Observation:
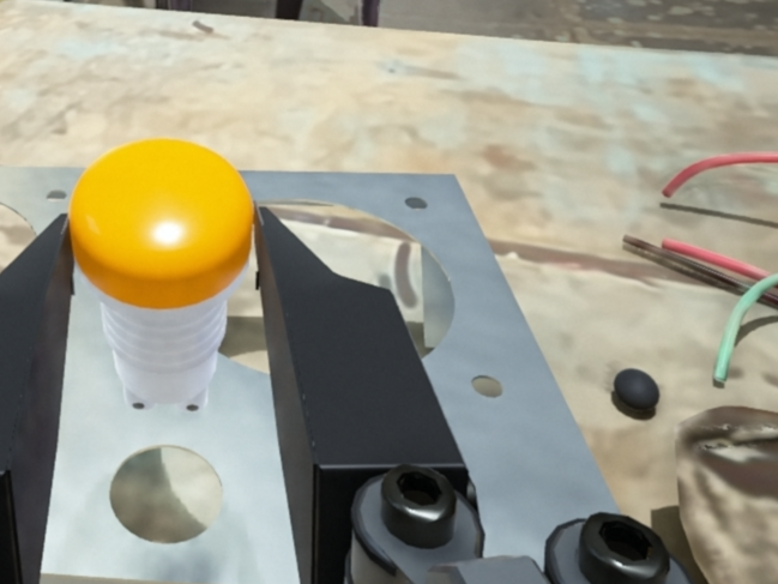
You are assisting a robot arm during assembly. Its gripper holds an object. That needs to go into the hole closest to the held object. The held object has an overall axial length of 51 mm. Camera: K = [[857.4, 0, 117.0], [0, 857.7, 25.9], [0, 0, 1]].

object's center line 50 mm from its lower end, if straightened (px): (159, 138)
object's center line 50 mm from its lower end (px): (159, 189)
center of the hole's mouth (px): (165, 491)
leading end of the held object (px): (166, 385)
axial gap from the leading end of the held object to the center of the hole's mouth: 25.8 mm
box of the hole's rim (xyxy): [109, 444, 222, 543]
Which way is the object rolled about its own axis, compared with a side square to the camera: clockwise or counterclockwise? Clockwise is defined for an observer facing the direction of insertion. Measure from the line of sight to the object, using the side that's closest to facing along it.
clockwise
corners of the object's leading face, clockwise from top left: (129, 355), (204, 357), (205, 416), (126, 414)
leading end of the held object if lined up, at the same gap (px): (162, 386)
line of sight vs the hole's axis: 40 degrees
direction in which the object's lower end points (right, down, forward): [0.05, 0.81, 0.58]
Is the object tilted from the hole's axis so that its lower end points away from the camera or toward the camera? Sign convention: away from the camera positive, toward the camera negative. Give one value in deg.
14
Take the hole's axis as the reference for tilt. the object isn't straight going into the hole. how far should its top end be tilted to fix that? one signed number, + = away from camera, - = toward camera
+14°
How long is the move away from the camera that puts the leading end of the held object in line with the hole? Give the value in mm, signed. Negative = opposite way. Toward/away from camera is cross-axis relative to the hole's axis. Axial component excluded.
-0.2
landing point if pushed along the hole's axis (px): (169, 490)
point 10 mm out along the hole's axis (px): (164, 451)
